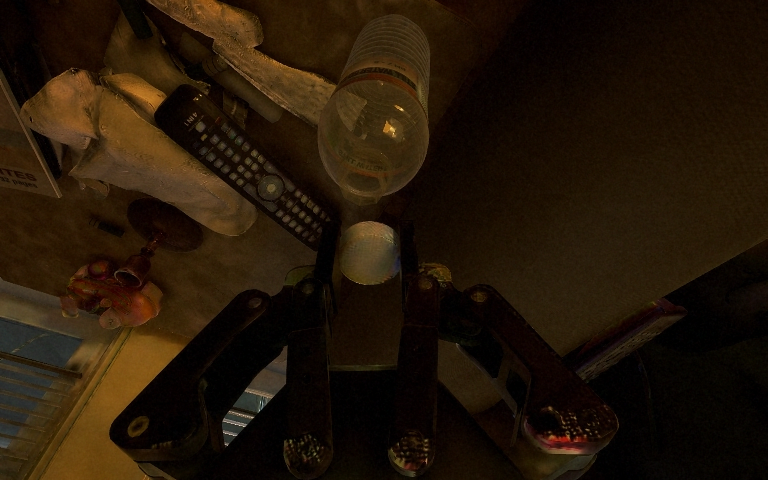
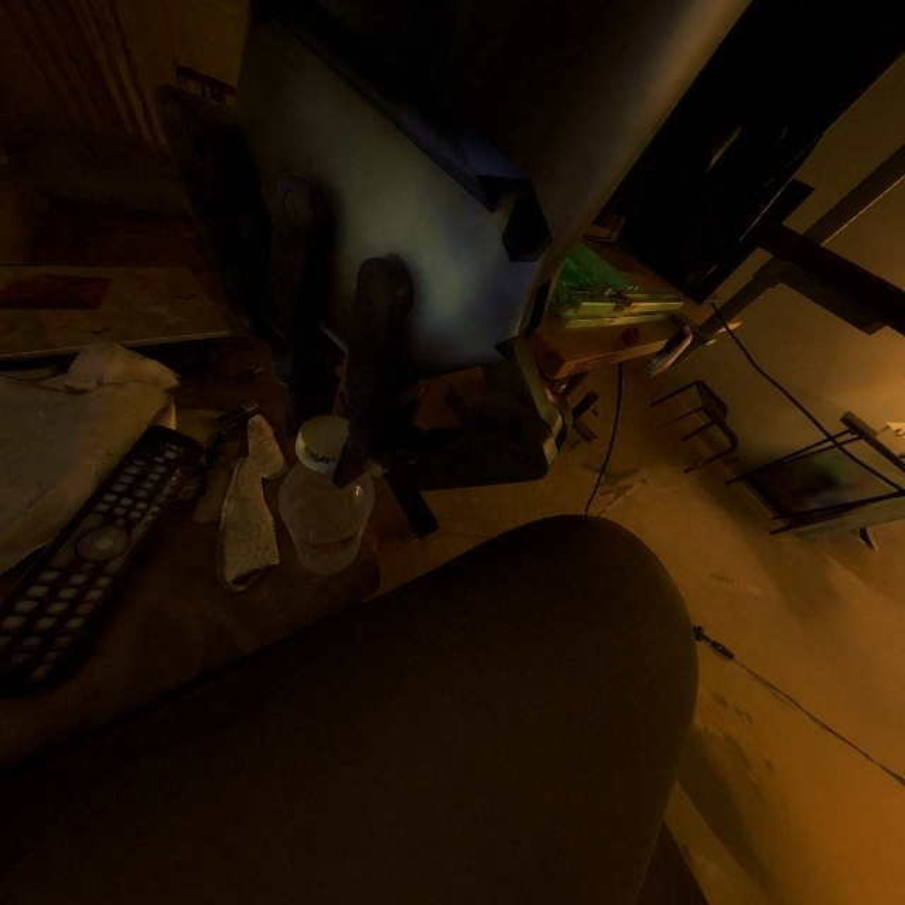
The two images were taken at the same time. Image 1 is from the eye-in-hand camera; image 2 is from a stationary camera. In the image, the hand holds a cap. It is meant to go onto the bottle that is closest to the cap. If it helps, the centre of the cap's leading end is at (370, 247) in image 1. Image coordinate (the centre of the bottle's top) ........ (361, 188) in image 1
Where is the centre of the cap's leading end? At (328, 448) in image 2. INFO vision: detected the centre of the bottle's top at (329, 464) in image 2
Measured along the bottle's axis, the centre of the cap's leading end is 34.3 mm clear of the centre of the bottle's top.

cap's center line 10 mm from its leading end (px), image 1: (369, 261)
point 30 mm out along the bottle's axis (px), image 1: (352, 228)
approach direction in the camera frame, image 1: [0.10, -0.70, 0.71]
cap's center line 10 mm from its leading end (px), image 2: (332, 437)
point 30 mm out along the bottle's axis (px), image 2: (329, 436)
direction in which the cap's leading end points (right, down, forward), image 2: [-0.51, 0.54, 0.67]
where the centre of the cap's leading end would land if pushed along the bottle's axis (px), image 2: (328, 480)
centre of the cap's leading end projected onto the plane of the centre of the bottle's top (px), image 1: (378, 200)
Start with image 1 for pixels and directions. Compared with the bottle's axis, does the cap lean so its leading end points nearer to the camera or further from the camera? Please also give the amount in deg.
9° further
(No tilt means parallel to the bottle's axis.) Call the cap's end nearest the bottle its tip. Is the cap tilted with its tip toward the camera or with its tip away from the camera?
It's tilted 9° with its tip away from the camera.
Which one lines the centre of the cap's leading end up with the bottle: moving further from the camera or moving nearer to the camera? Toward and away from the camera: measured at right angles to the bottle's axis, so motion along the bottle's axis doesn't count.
nearer
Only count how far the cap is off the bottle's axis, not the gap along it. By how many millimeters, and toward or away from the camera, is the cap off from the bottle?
5.6 mm away from the camera.
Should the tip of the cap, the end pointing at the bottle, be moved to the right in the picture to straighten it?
Yes
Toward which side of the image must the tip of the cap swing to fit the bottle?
Right
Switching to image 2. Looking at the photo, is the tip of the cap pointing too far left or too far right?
It's pointing too far left.
